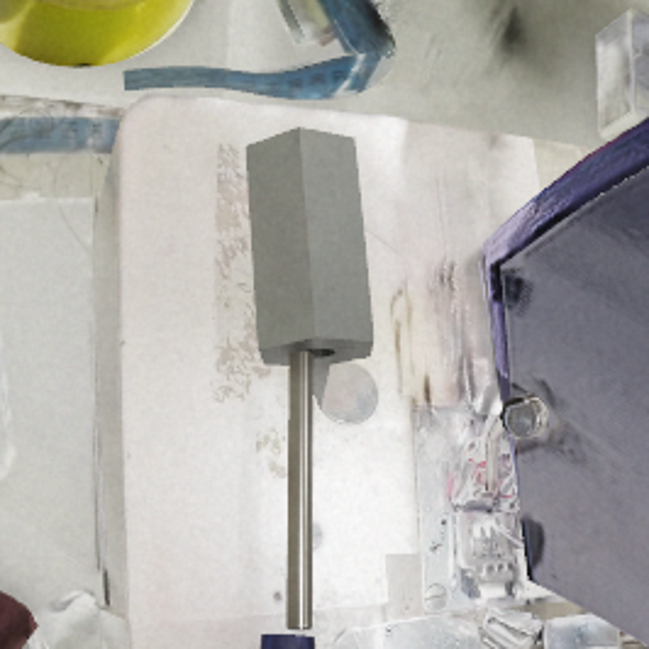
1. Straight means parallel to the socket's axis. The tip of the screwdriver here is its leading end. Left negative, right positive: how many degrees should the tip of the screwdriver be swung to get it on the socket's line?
-4°
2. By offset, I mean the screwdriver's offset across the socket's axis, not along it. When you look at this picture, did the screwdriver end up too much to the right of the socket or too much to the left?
left
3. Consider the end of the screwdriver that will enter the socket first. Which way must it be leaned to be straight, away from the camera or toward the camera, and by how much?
Toward the camera, 6°
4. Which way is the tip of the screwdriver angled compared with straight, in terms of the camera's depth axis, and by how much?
Away from the camera, 6°
